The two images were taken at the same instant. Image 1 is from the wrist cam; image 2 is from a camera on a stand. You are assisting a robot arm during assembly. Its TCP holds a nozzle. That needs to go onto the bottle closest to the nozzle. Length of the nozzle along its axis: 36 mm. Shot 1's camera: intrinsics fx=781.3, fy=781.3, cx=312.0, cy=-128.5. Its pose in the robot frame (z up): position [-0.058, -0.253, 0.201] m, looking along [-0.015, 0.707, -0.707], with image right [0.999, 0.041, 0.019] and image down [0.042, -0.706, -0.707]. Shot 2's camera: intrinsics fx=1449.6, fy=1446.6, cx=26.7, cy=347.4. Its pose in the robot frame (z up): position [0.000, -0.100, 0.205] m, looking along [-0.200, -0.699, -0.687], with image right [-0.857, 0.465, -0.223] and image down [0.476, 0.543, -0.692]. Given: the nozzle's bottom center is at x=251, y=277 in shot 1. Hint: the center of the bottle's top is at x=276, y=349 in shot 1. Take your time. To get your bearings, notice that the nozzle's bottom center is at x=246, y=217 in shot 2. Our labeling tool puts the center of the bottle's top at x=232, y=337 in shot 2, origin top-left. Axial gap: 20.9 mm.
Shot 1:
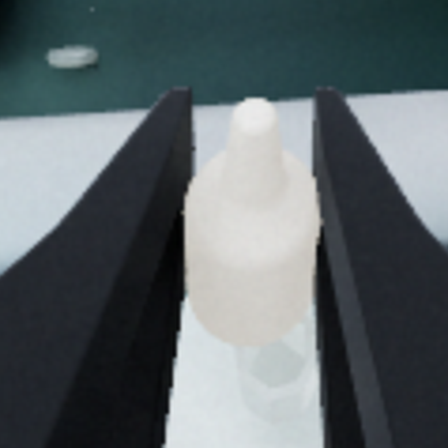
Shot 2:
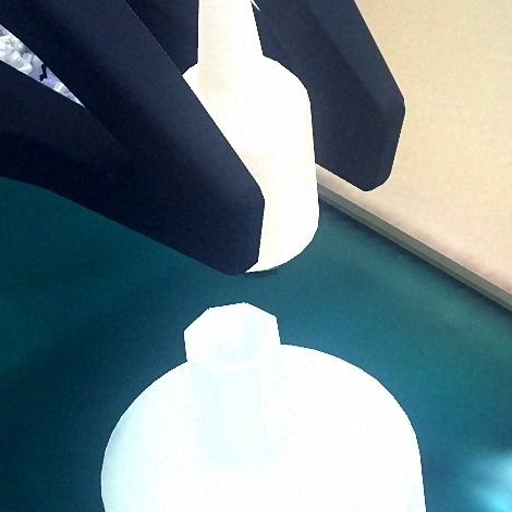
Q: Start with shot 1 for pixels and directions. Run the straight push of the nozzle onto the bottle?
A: Not yet. Tilt the nozzle's top 8° down in the image, pivoting on its bottom. Shift the nozzle 3.1 mm right and 3.2 mm down in the image. Then slide it straight on.
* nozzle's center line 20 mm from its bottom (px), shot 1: x=249, y=193
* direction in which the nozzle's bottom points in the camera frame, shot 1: [-0.03, 0.80, 0.60]
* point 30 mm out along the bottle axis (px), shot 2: x=199, y=159
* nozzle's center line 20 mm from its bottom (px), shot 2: x=239, y=95
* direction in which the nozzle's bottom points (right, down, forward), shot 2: [0.16, 0.60, 0.78]
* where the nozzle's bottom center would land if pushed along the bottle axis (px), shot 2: x=265, y=338
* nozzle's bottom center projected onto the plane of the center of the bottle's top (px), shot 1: x=256, y=324

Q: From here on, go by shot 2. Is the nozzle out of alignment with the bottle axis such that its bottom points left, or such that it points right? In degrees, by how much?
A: 4° left
